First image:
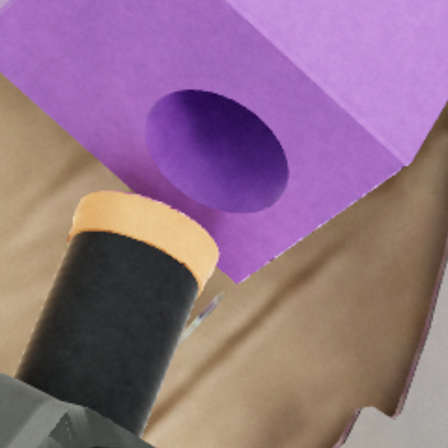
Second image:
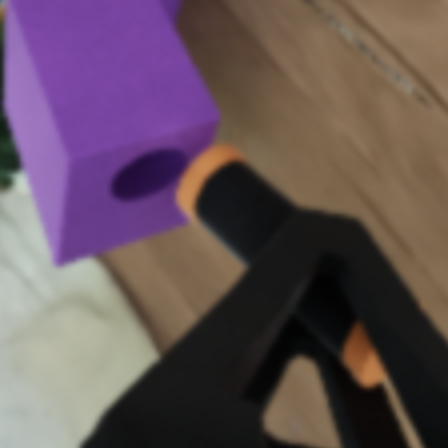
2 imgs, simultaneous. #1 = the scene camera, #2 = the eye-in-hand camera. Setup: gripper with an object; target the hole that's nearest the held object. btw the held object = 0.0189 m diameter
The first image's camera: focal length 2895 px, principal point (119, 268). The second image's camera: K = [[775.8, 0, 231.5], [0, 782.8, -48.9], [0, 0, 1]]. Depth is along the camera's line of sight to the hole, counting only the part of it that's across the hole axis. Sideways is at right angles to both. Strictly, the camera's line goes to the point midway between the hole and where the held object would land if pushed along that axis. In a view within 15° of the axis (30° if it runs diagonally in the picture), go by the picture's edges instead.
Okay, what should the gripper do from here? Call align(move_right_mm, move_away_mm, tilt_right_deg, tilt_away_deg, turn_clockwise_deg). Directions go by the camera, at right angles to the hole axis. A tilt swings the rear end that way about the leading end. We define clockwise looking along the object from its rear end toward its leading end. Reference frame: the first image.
align(1.7, -12.4, -10, -17, 0)
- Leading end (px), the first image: (150, 227)
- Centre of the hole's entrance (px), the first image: (215, 152)
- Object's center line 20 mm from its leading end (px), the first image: (93, 365)
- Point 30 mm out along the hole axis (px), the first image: (112, 309)
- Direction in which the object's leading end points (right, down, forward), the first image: [0.35, -0.86, 0.37]
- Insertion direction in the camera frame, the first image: [0.43, -0.64, 0.63]
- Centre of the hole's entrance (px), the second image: (149, 174)
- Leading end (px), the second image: (206, 177)
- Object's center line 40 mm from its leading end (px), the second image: (330, 287)
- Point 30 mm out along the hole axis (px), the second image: (200, 290)
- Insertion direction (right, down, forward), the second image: [-0.43, -0.65, 0.63]
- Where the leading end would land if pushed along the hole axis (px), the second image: (197, 158)
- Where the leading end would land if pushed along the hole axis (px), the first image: (168, 199)
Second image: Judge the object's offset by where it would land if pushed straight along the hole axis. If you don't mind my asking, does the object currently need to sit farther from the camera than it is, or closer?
closer
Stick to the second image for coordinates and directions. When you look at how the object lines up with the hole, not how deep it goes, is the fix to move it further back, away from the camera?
No
